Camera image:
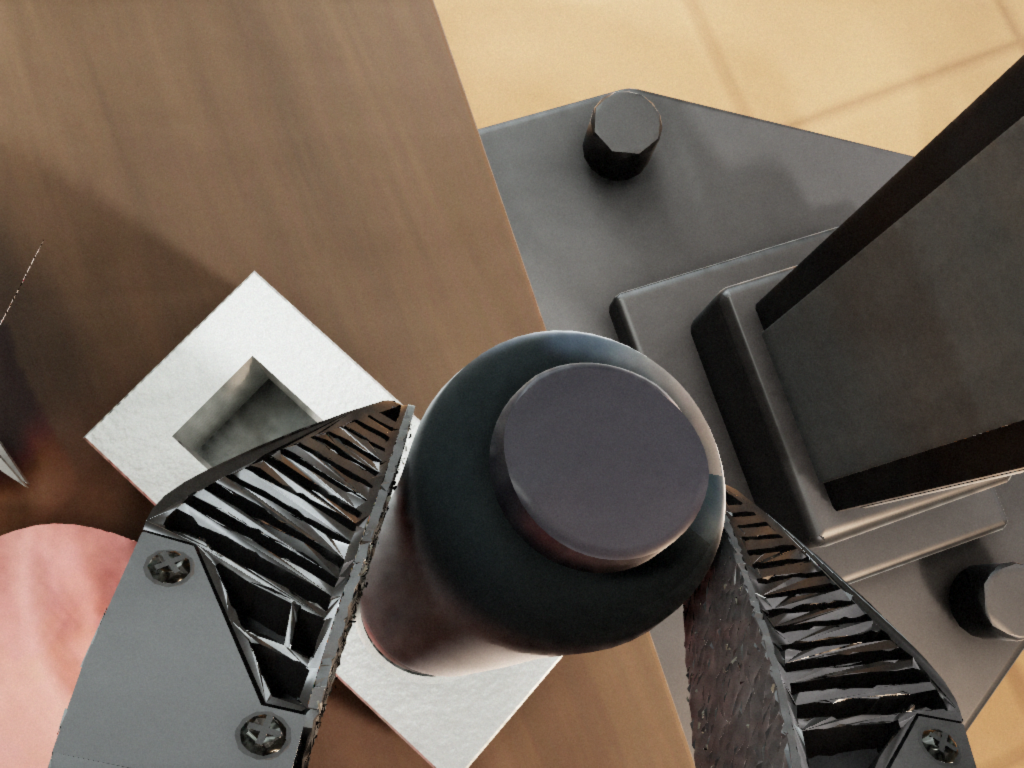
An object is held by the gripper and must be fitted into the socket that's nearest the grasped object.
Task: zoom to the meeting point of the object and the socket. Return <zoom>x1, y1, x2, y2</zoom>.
<zoom>210, 338, 640, 768</zoom>
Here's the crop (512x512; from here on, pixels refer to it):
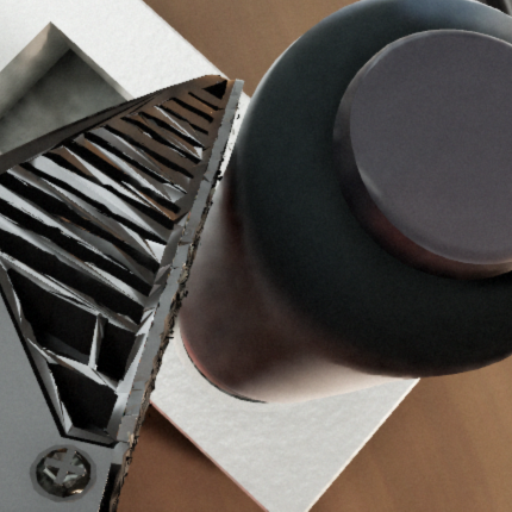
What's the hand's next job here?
Swing the object's back end 10° left and 8° toward the bottom of the picture, pivoting on its lower end. Then push it straight in.
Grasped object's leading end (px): (265, 310)
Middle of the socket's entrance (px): (266, 311)
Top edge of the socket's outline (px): (268, 214)
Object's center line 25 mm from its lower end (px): (288, 291)
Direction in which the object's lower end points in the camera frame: [-0.25, 0.34, 0.91]
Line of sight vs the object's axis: 13°
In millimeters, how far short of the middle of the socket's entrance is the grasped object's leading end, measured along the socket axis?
Can't tell exactly when looking along the axis: about 7 to 36 mm. A look from the side would settle it.
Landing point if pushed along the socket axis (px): (265, 310)
